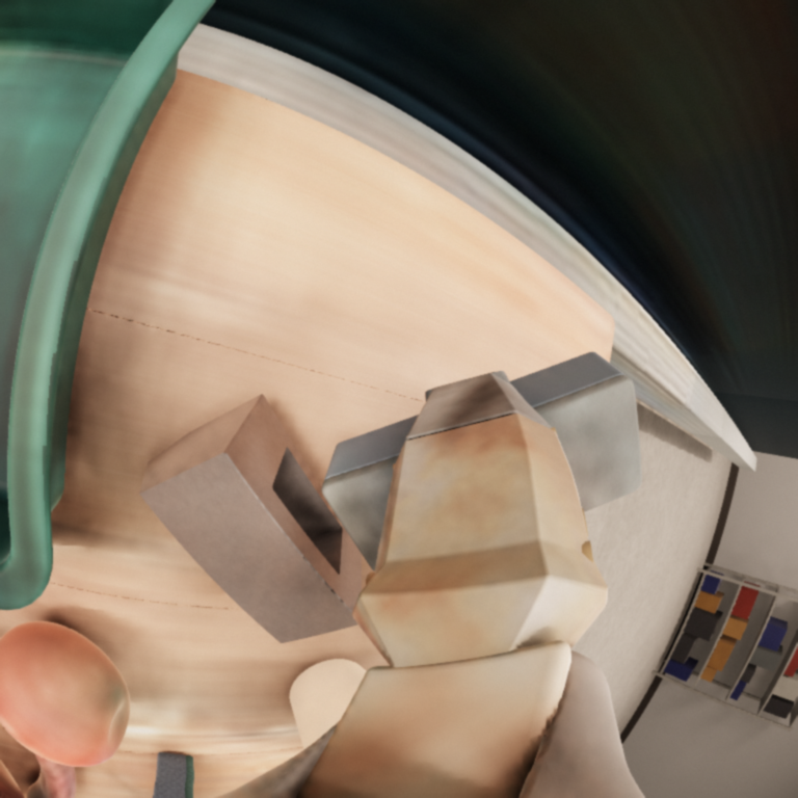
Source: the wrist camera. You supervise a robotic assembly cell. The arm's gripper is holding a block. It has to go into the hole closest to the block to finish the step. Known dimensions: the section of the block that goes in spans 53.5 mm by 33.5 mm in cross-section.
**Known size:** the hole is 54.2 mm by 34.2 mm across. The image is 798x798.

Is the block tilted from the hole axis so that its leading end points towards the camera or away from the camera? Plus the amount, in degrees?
away, 5 degrees

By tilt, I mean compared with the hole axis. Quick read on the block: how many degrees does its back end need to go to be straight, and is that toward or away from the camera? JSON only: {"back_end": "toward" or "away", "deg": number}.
{"back_end": "away", "deg": 5}

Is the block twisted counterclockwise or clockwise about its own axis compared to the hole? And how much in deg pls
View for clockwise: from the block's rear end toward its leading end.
0 degrees

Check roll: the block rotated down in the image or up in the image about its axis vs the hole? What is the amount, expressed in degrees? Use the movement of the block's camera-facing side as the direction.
0 degrees

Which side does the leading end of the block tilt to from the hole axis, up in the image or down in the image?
up

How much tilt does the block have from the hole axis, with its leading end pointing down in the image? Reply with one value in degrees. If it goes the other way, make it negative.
-5

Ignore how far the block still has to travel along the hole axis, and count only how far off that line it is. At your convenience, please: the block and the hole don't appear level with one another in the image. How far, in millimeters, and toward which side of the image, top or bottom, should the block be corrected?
Toward the top, 7 mm

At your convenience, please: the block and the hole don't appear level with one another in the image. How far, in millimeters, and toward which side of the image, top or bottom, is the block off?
Toward the bottom, 7 mm

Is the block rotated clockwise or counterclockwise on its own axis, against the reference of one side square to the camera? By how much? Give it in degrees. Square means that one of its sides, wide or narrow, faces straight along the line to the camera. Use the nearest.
counterclockwise, 36 degrees

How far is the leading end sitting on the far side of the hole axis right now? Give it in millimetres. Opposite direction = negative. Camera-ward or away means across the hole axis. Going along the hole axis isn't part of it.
2

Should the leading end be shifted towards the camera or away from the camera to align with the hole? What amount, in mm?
towards, 2 mm

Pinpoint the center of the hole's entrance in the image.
(312, 511)

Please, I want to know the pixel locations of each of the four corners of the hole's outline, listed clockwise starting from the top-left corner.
(287, 445), (342, 528), (339, 575), (271, 487)

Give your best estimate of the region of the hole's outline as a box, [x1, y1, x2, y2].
[271, 445, 342, 575]

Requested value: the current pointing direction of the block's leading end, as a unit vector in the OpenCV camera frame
[-0.92, 0.33, 0.19]

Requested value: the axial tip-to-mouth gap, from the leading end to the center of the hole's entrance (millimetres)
18 mm

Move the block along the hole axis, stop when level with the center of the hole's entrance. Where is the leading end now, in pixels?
(319, 523)

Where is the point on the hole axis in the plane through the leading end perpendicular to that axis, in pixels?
(346, 497)
